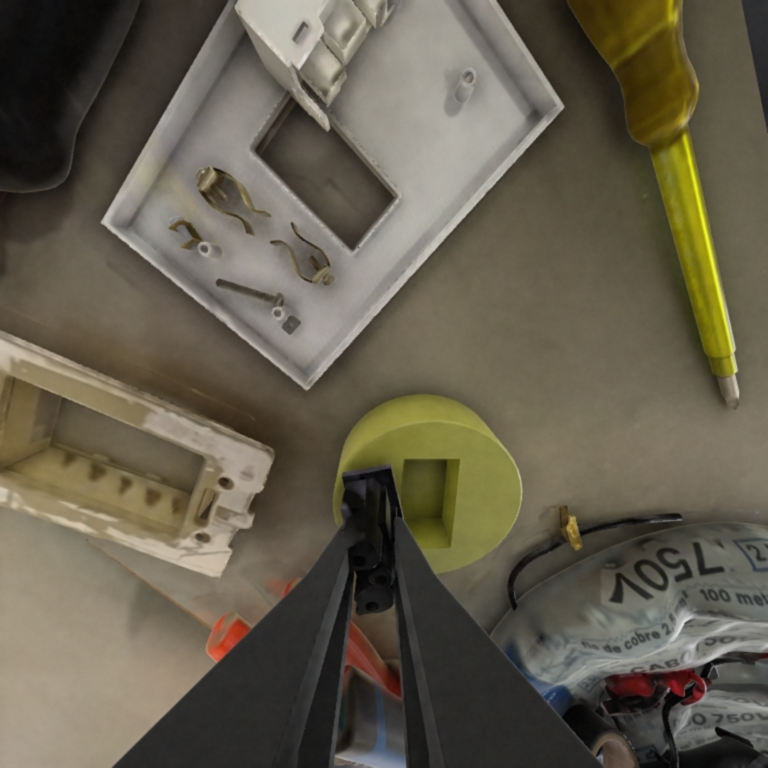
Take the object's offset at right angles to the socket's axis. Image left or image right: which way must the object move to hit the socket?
Image right
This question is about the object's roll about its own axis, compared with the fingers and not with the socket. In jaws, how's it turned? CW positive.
-12°
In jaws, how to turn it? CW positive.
+12°
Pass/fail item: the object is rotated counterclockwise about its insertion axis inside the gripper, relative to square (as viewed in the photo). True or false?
True
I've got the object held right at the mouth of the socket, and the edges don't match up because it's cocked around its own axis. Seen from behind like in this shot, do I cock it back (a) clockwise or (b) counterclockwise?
a
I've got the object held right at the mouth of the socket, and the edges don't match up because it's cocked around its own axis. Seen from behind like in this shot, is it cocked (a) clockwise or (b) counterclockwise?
b
